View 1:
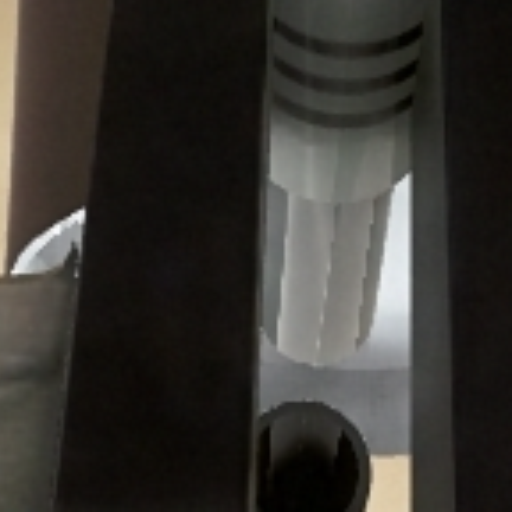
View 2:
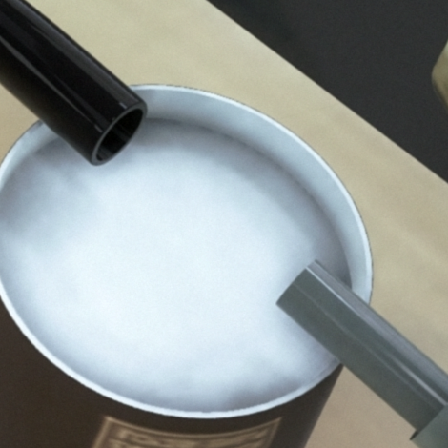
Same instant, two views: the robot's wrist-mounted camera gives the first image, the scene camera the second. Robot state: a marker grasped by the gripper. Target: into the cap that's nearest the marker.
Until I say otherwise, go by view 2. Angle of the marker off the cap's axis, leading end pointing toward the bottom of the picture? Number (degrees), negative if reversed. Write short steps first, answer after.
Leading end at (296, 282)
20 mm back along its center line: (401, 375)
If it were straight, that would be at (402, 374)
The difference has a component of 0.9 px toward the bottom of the picture
At about 7.04 px/mm, that's 0.9 / 7.04 = 0.1 mm
Its back end leans asin(0.1 / 20) = 0° that way
Final answer: 0
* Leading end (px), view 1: (316, 306)
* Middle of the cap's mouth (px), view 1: (303, 470)
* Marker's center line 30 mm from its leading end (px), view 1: (336, 85)
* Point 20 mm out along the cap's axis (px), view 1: (314, 383)
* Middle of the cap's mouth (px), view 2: (119, 134)
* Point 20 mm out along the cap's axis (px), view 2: (215, 218)
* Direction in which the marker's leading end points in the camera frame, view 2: [-0.72, -0.66, 0.22]
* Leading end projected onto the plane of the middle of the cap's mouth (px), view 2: (123, 131)
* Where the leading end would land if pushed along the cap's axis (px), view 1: (295, 472)
